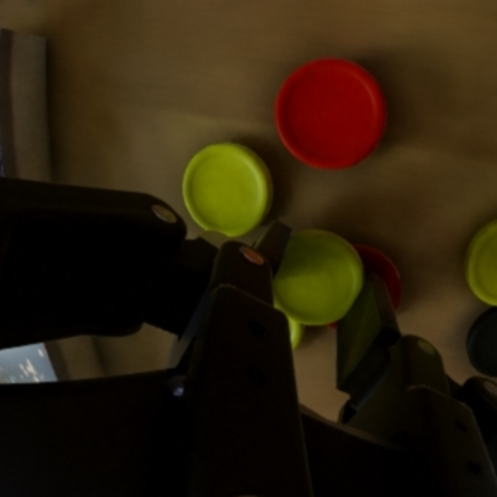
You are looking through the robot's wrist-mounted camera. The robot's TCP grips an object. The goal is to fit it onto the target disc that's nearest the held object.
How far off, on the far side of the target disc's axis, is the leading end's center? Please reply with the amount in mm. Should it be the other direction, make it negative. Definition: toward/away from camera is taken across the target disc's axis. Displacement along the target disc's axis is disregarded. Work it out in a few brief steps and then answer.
Leading end at (314, 275), target disc at (353, 293)
Gap along the axis ≈ 2.5 mm
Pushed straight on, it lands at (315, 273)
Its miss has a component of 11.2 px towards the camera
Scale that way ≈ 2.75 px/mm
Offset = 11.2 / 2.75 = 4.1 mm
Final answer: -4.1

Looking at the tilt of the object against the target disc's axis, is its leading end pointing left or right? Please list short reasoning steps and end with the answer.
Leading end at (314, 275)
10 mm back along its center line: (313, 288)
If it were straight, that would be at (310, 287)
The difference has a component of 3.7 px right
At about 3.33 px/mm, that's 3.7 / 3.33 = 1.1 mm
Its back end leans asin(1.1 / 10) = 6° that way, so its leading end points left
Final answer: left

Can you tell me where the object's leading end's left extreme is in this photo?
(266, 265)

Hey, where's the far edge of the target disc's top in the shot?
(343, 333)

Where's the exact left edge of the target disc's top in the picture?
(307, 282)

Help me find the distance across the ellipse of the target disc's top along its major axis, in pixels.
95 px

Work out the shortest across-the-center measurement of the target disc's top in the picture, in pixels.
85 px

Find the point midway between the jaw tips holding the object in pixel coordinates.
(314, 277)
